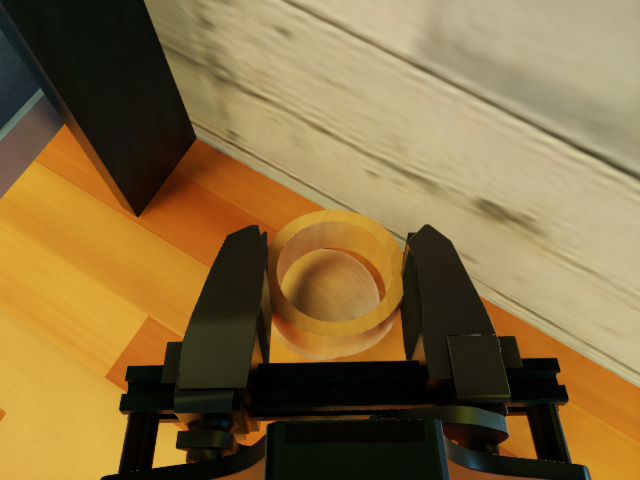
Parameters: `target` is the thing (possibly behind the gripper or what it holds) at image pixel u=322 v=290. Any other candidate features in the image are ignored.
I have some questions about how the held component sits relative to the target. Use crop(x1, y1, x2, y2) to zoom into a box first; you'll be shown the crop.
crop(220, 210, 420, 410)
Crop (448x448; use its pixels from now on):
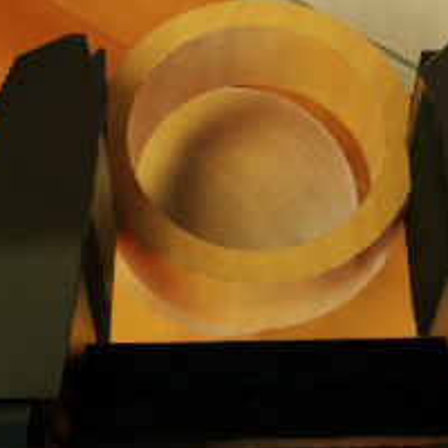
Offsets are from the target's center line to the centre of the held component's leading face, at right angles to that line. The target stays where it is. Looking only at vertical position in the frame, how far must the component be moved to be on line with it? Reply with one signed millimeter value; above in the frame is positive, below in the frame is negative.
+4.6 mm
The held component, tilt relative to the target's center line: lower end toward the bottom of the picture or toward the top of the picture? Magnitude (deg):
13° down
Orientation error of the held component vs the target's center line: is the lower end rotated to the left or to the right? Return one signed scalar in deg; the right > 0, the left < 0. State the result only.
1
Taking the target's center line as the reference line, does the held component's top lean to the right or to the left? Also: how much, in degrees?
1° left
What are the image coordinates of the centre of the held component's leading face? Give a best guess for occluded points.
(253, 185)
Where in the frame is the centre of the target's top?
(228, 179)
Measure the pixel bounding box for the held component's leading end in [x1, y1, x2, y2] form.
[104, 59, 403, 329]
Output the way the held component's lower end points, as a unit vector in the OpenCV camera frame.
[0.00, 0.53, 0.85]
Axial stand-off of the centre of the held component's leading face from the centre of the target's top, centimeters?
Unclear from nearly end-on: probably 0.70 to 2.60 cm. A look from the side would help.
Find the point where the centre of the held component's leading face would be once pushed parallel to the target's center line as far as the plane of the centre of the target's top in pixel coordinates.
(249, 210)
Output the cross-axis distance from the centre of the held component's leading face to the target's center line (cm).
0.55
